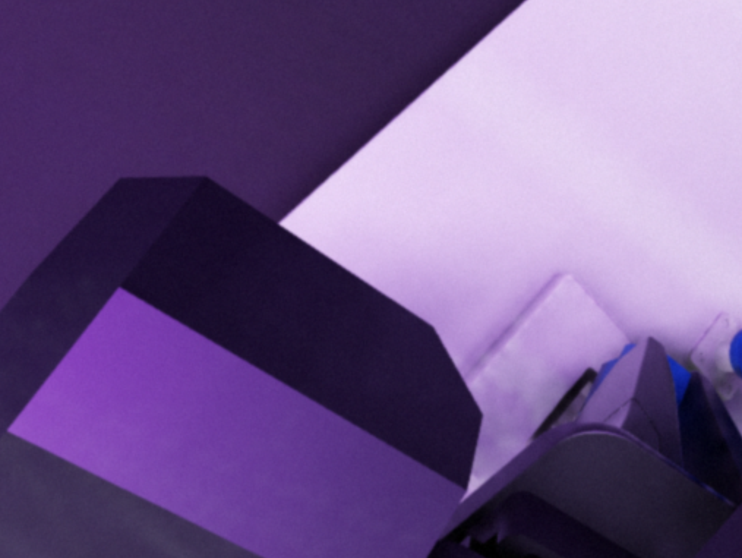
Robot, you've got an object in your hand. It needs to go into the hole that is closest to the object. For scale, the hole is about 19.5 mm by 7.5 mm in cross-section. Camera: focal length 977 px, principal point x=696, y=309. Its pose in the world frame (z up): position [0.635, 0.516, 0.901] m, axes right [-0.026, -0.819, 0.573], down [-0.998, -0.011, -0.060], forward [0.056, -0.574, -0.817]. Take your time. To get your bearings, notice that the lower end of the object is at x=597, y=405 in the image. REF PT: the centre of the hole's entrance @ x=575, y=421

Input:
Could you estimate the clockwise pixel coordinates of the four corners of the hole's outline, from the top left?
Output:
x=590, y=379, x=610, y=400, x=560, y=463, x=538, y=442

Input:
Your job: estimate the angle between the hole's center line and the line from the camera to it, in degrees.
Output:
28.0°

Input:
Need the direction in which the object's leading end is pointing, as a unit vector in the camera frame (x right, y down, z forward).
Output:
[-0.63, 0.24, 0.74]

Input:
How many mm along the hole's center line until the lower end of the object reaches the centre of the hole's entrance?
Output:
14.8 mm

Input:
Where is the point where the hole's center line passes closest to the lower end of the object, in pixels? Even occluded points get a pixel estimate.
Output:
x=606, y=423

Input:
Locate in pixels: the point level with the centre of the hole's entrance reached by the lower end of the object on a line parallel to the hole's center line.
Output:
x=566, y=403

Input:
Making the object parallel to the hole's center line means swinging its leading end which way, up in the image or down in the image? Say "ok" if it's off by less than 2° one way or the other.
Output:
Up

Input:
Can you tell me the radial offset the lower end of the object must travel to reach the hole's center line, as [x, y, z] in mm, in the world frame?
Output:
[-4.1, -2.2, 0.0]

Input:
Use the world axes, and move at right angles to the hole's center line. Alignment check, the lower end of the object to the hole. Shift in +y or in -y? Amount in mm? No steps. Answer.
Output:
-y, 2.2 mm

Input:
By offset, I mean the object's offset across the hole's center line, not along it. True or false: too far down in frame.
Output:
False

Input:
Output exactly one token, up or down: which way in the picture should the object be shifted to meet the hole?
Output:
down

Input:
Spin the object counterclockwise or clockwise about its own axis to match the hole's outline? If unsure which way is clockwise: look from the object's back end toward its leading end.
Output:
Clockwise

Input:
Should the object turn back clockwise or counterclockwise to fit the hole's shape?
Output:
clockwise

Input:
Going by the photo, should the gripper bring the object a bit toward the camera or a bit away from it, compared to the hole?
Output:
A bit away from the camera, 2.6 mm.

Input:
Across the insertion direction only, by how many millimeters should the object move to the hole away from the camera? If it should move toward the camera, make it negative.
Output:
+2.6 mm

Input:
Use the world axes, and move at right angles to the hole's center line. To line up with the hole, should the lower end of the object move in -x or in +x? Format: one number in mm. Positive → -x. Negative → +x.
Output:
4.1

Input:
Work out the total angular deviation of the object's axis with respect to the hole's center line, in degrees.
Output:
11.7°
